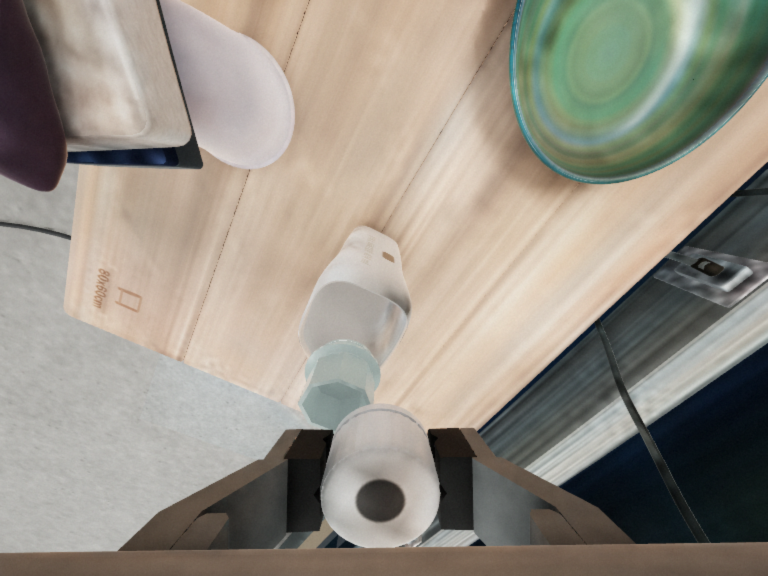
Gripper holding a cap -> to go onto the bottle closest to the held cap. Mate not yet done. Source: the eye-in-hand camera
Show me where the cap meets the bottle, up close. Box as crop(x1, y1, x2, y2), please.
crop(260, 260, 560, 560)
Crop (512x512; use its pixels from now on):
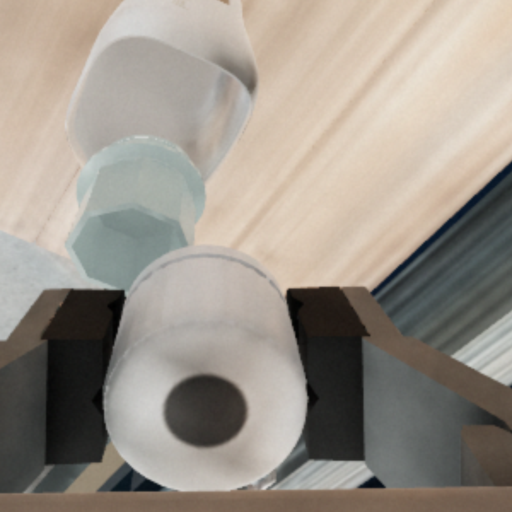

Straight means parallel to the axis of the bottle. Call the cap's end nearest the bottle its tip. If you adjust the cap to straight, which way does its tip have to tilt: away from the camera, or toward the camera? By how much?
Toward the camera, 14 degrees

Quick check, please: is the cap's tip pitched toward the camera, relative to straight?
No

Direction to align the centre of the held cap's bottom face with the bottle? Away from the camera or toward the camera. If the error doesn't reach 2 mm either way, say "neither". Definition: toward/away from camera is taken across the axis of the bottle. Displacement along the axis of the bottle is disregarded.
Toward

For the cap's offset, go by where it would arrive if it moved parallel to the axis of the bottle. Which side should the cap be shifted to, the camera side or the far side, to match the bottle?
The camera side, 5.5 mm.

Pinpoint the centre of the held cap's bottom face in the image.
(205,318)

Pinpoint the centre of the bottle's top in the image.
(129,252)

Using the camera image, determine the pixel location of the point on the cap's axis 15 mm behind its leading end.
(205,395)

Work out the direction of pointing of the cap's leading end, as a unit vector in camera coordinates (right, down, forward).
[-0.01, -0.15, 0.99]

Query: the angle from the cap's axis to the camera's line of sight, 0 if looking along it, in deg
42°

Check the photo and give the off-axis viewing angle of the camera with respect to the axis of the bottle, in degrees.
50°

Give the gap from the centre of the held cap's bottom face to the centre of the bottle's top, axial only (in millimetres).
8.6 mm

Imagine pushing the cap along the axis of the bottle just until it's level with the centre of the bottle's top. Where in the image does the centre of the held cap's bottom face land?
(206,278)
